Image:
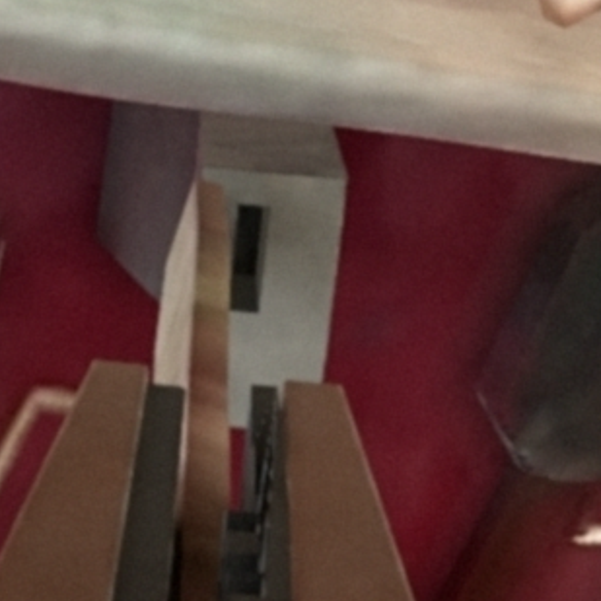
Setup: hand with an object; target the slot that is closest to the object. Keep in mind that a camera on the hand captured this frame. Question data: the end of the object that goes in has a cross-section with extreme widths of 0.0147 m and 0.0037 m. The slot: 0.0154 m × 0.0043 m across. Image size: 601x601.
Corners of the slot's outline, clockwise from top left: (238, 203), (270, 206), (259, 313), (227, 310)
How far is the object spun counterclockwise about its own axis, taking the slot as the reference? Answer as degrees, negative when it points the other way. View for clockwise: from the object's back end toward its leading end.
-13
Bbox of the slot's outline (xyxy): [227, 203, 270, 313]
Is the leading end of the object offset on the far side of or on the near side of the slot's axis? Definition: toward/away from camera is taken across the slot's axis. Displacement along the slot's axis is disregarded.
Near side
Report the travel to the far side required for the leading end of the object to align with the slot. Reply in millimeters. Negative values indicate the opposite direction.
+7.1
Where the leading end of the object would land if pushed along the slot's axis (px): (194, 209)
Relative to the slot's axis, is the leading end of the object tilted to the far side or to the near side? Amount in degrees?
Far side, 1°
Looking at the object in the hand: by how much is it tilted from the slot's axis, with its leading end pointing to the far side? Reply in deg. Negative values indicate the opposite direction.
+1
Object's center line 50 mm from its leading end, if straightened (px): (191, 369)
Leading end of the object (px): (194, 224)
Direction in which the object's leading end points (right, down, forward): [0.15, -0.26, 0.95]
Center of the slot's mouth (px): (248, 259)
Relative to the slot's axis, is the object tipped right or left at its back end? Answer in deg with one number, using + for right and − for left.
0
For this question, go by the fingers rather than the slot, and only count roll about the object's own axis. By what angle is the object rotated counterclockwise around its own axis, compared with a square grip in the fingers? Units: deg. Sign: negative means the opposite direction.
-13
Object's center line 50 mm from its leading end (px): (191, 363)
